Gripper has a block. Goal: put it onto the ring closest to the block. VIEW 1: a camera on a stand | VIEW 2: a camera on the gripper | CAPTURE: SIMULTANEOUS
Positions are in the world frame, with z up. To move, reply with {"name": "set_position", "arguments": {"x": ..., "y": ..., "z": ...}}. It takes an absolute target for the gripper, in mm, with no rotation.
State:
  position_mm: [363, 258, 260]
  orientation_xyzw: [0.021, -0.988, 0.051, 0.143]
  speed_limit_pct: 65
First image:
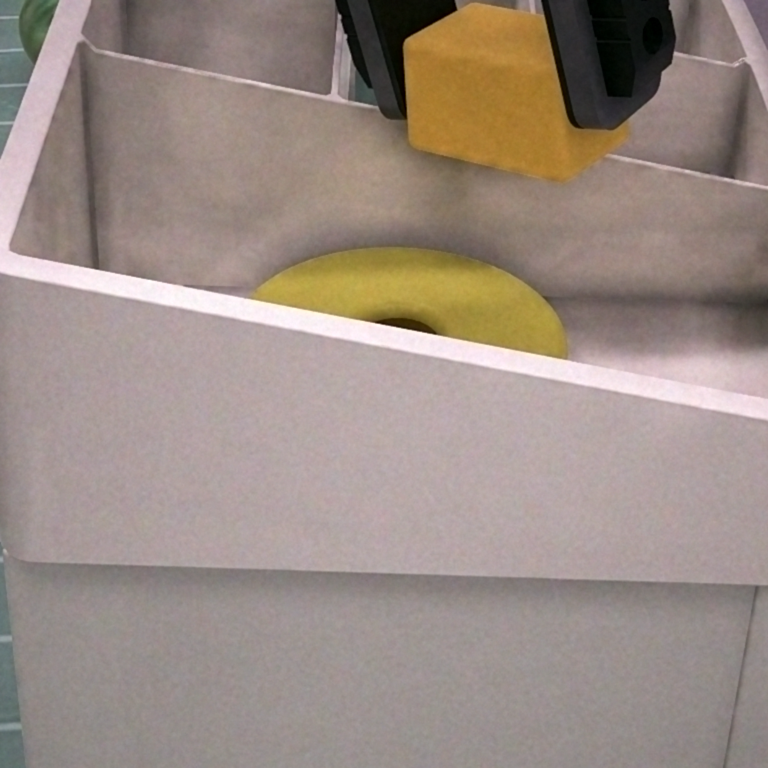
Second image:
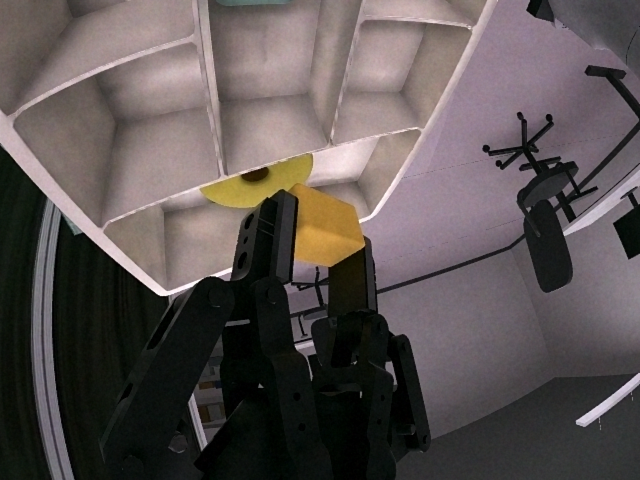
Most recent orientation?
[0.021, -0.988, 0.051, 0.143]

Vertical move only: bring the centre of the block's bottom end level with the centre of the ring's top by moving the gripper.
{"name": "set_position", "arguments": {"x": 363, "y": 258, "z": 227}}
